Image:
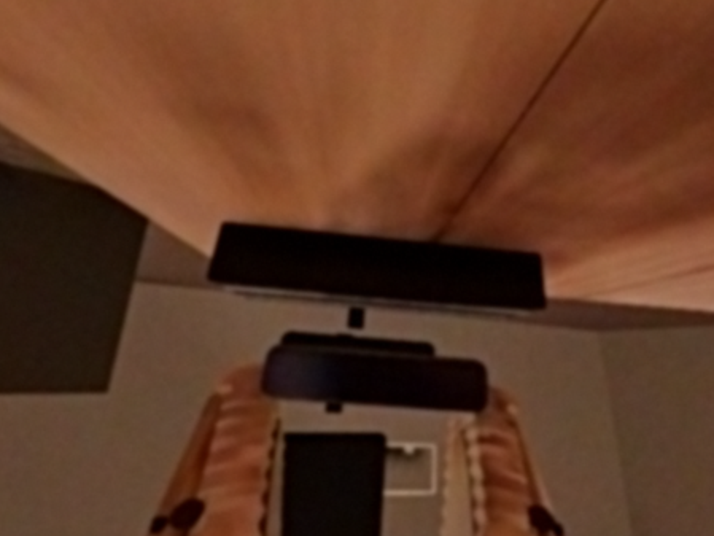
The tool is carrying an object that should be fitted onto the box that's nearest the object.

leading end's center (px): [375, 352]
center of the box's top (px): [379, 304]
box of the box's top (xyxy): [204, 280, 548, 320]
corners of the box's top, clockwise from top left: [204, 280], [548, 310], [498, 320], [245, 299]
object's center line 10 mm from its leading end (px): [373, 377]
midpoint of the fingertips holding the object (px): [375, 369]
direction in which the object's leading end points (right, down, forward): [0.07, -0.93, 0.37]
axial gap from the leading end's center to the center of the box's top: 25 mm
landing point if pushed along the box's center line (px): [380, 294]
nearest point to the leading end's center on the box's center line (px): [376, 352]
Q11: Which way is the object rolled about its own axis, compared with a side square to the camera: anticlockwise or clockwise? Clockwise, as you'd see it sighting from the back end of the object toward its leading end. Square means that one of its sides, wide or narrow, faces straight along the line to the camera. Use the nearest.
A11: clockwise
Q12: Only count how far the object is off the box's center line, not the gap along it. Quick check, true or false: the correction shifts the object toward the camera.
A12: False
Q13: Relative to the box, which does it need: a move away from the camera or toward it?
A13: away
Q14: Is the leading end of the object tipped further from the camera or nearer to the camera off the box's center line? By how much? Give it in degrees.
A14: 1° further
